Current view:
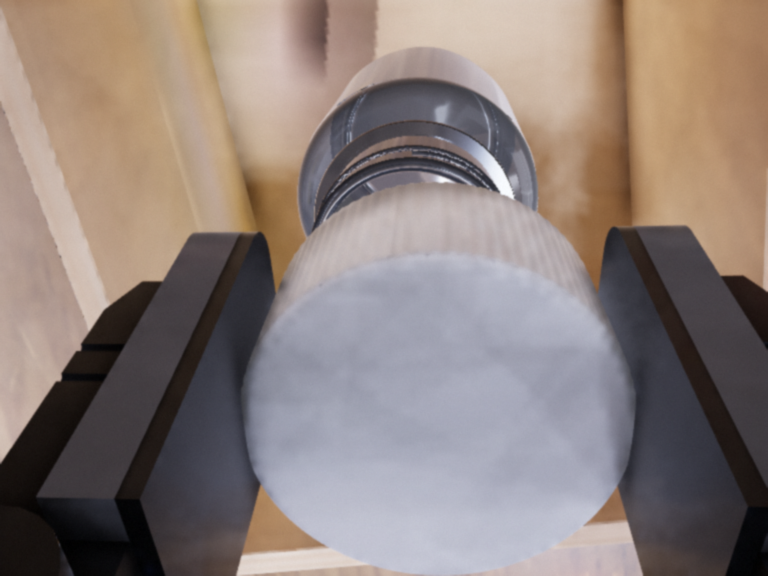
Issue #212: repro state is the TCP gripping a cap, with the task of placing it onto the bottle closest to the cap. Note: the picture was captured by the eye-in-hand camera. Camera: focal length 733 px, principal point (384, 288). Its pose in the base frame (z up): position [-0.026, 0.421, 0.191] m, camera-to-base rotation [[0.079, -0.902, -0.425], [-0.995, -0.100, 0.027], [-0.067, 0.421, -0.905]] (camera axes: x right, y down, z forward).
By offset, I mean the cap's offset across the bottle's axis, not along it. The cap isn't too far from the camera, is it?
No, it isn't.
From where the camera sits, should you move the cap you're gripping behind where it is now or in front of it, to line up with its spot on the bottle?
Behind
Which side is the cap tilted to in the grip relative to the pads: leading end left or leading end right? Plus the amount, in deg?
0°
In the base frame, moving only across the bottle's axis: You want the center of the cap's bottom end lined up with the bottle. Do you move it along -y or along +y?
+y
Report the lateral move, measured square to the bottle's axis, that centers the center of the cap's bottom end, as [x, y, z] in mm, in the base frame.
[-4.8, 3.3, 0.0]
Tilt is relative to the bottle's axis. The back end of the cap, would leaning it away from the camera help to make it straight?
No
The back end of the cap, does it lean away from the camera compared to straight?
Yes
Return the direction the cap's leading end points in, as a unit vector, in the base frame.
[0.03, 0.01, -1.00]
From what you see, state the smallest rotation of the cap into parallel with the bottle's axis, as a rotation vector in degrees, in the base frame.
[-1, 2, 0]
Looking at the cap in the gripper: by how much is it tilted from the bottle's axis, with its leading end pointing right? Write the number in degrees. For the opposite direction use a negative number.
-1
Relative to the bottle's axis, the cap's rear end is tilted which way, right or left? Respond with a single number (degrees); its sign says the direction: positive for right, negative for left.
1
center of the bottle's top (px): (411, 260)
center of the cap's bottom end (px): (434, 335)
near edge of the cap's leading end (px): (443, 180)
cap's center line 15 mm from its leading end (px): (434, 413)
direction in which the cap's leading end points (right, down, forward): [0.06, -0.45, 0.89]
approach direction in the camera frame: [0.07, -0.42, 0.90]
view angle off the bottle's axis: 23°
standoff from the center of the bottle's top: 32.4 mm
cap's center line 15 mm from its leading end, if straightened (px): (433, 410)
